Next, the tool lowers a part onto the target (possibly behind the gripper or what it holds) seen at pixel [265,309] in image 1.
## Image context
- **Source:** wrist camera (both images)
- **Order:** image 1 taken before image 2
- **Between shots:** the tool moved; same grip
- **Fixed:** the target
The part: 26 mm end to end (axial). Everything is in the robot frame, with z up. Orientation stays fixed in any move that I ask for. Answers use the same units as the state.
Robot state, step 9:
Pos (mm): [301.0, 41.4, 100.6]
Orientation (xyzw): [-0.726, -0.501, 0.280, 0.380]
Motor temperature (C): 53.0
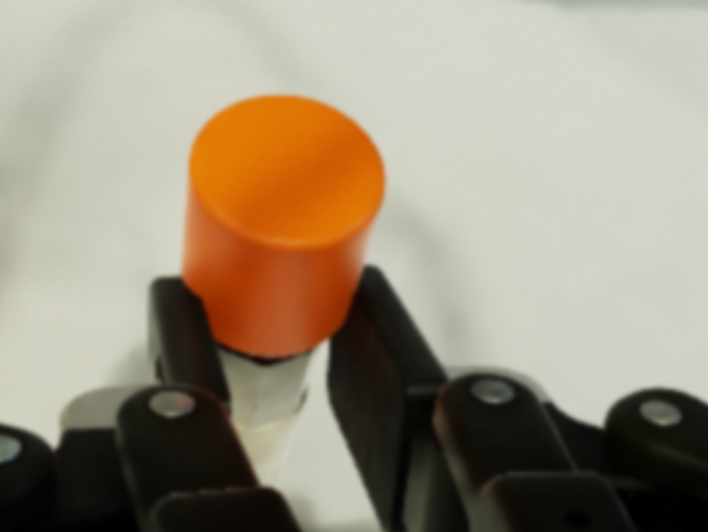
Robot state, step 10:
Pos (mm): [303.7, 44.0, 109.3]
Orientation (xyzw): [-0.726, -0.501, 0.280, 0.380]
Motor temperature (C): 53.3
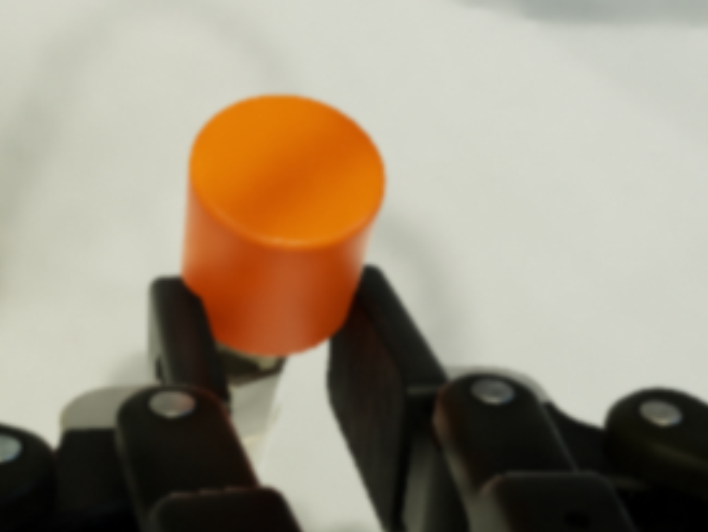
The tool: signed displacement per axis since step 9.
[2.7, 2.6, 8.7]
